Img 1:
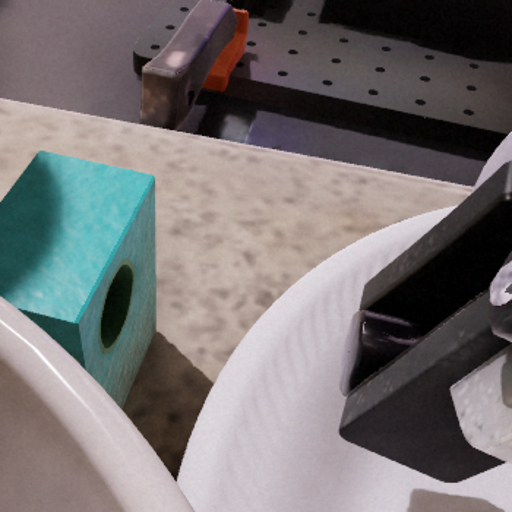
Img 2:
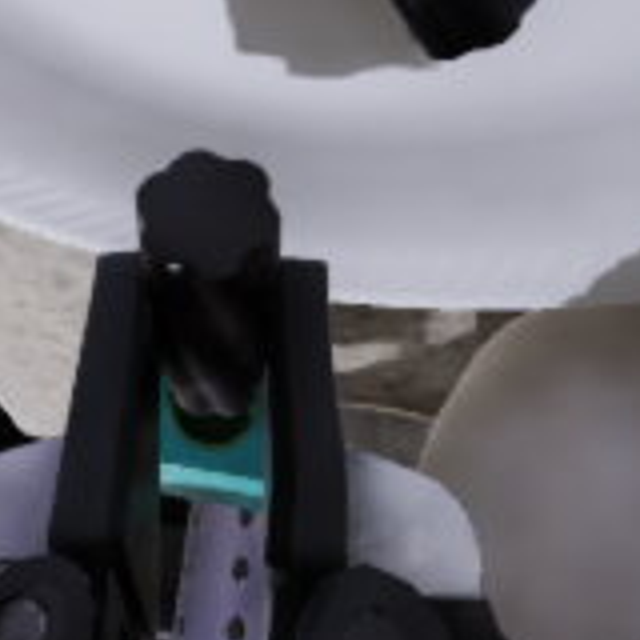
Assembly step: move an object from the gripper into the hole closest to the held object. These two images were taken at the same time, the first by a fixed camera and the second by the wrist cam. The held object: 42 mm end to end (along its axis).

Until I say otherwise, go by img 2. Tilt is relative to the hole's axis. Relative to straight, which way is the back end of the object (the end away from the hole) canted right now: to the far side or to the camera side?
Far side

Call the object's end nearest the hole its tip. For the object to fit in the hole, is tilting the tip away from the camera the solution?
Yes

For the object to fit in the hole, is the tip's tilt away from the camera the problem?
No

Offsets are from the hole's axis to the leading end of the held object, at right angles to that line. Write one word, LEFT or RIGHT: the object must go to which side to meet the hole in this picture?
LEFT

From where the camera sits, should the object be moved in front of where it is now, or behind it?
behind

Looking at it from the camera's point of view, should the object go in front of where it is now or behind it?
behind

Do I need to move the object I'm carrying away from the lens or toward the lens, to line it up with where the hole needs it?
I need to move it away from the lens.
